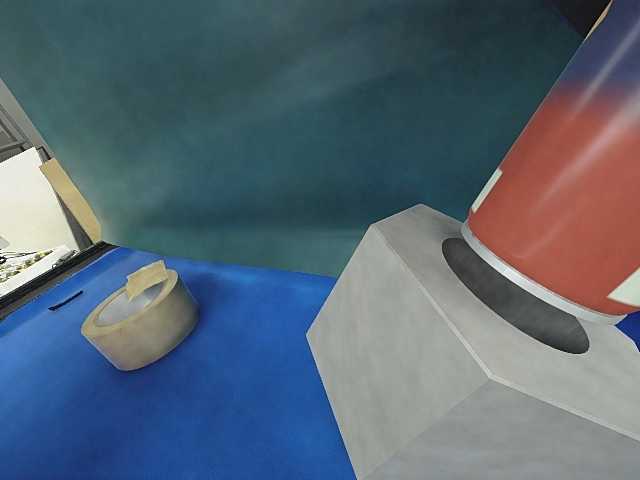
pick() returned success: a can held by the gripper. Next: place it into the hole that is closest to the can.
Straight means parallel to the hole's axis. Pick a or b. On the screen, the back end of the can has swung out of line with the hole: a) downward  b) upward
b
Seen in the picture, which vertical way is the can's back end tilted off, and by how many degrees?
Up, 4°
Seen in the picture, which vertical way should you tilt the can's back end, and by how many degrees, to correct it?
Down, 4°
